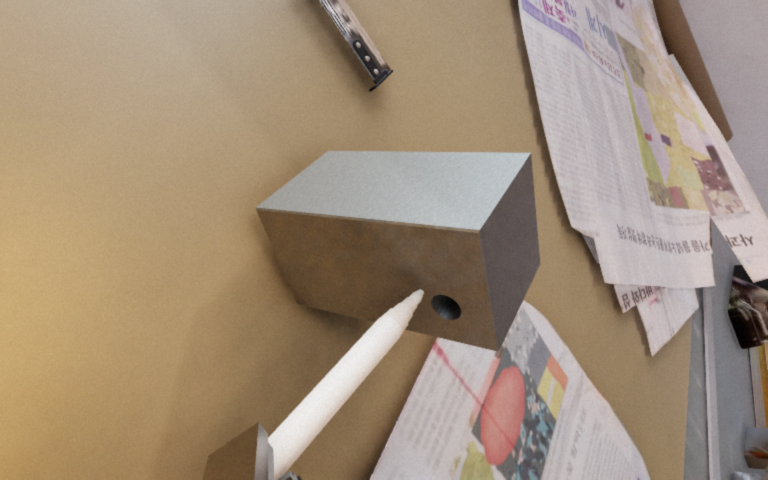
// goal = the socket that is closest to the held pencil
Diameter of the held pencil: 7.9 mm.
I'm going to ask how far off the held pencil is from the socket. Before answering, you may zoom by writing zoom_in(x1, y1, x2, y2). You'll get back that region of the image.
zoom_in(330, 200, 490, 360)
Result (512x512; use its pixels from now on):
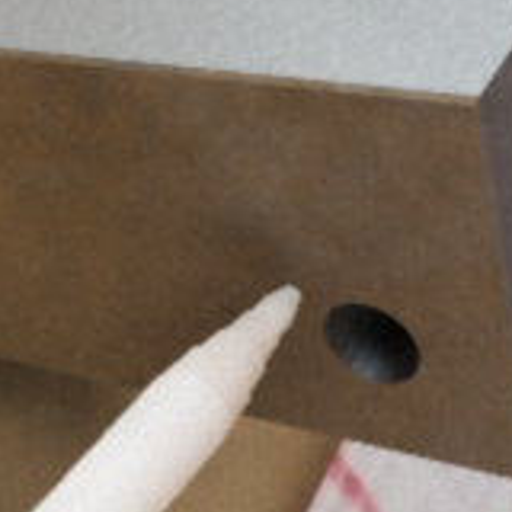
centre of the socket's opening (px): (371, 343)
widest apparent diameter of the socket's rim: 107 px
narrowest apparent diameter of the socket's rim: 66 px
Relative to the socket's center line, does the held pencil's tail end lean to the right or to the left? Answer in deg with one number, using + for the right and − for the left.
-5
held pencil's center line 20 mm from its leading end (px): (175, 425)
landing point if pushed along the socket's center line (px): (304, 277)
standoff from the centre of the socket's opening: 2.1 mm
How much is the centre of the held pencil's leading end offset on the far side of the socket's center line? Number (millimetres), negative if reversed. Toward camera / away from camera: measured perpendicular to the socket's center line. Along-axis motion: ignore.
-2.8
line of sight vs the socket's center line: 51 degrees
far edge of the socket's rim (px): (352, 370)
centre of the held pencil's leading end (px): (294, 290)
